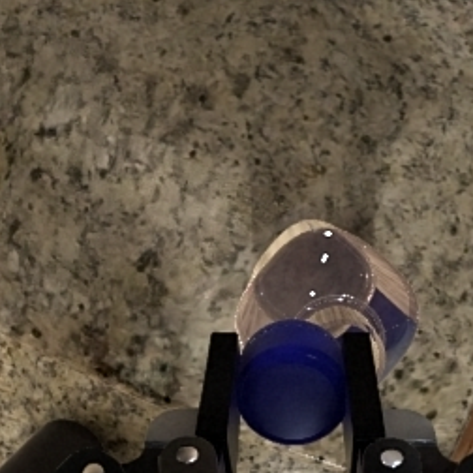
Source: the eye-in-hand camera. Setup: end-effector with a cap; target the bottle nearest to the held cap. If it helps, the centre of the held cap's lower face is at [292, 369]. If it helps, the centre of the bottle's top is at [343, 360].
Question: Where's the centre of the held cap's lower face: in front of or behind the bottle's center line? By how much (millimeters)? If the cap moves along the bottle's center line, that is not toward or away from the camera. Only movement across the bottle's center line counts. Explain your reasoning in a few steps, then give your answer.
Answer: Leading end at [292, 369], bottle at [343, 360]
Gap along the axis ≈ 8.1 mm
Pushed straight on, it lands at [292, 361]
Its miss has a component of 9.8 px toward the viewer
Scale that way ≈ 3.24 px/mm
Offset = 9.8 / 3.24 = 3.0 mm
Answer: In front, 3.0 mm
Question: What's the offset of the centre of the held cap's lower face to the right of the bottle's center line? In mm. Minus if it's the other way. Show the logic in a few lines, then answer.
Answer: Leading end at [292, 369], bottle at [343, 360]
Gap along the axis ≈ 8.1 mm
Pushed straight on, it lands at [292, 361]
Its miss has a component of 50.0 px to the left
Scale that way ≈ 3.42 px/mm
Offset = 50.0 / 3.42 = 14.6 mm
Answer: -14.6
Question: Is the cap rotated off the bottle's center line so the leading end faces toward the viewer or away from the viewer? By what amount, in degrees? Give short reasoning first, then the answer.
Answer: If it were straight, the cap would be seen about 17° from end-on
It's seen about 25° from end-on
Its back end leans 25 - 17 = 8° away from the viewer, so its leading end points toward the viewer
Answer: Toward, 8°
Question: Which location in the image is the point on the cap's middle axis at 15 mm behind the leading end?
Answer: [292, 393]
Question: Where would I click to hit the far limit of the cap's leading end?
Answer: [304, 414]
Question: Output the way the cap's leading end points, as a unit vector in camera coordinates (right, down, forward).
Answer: [-0.08, -0.14, 0.99]
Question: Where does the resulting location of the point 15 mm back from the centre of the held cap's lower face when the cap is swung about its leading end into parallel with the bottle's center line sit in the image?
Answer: [293, 386]
